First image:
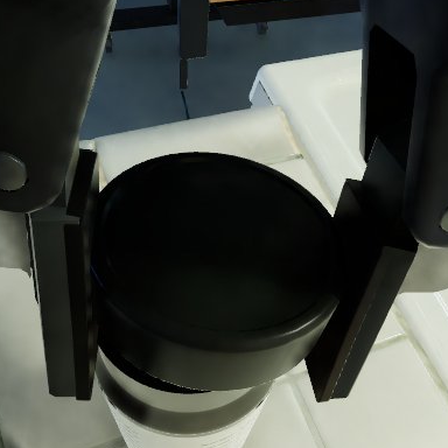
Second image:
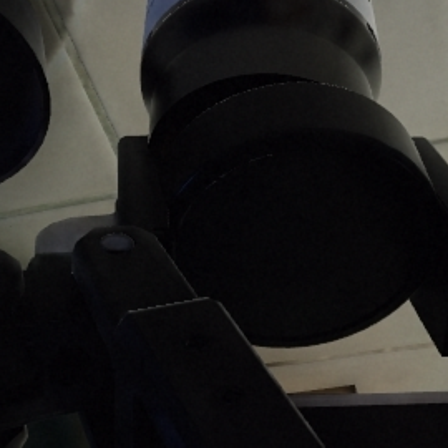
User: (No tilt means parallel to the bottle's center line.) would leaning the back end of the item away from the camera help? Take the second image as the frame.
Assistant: yes

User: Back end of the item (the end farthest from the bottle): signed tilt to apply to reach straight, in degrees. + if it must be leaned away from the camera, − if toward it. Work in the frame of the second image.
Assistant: 8°

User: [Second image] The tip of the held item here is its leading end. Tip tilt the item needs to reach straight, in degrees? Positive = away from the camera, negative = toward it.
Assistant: -8°

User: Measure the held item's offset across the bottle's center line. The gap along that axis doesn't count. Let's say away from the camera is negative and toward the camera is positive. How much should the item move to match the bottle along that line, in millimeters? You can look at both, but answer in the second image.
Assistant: +1.2 mm

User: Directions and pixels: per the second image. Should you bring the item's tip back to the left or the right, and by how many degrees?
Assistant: The right, 6°

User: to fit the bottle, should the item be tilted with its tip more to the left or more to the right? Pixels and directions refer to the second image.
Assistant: right

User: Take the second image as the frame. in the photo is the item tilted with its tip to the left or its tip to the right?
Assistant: left

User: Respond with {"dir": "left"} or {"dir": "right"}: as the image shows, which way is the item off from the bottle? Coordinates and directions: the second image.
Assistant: {"dir": "right"}

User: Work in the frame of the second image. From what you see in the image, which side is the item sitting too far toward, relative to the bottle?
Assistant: The right
